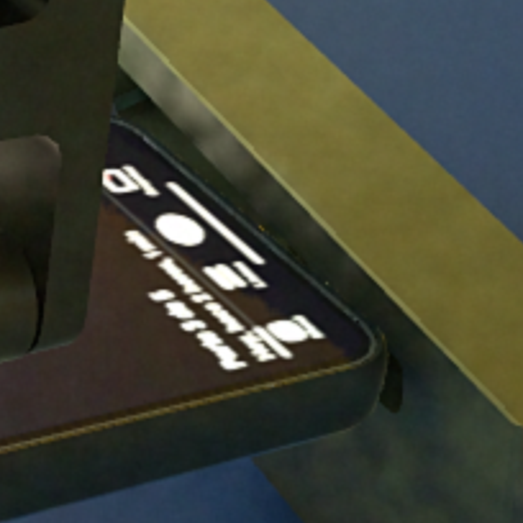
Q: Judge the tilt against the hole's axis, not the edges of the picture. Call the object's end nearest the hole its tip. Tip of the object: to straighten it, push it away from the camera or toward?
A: Toward

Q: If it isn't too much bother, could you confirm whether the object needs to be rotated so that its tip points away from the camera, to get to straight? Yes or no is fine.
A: No

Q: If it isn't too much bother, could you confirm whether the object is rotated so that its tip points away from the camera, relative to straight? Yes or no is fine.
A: Yes

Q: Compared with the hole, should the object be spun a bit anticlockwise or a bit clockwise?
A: clockwise

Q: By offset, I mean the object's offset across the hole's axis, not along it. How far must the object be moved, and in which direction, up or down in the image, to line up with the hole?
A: 3.5 mm up

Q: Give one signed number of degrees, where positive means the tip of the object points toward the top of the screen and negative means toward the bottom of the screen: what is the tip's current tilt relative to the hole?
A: -12.2

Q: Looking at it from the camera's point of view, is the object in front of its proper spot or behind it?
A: front
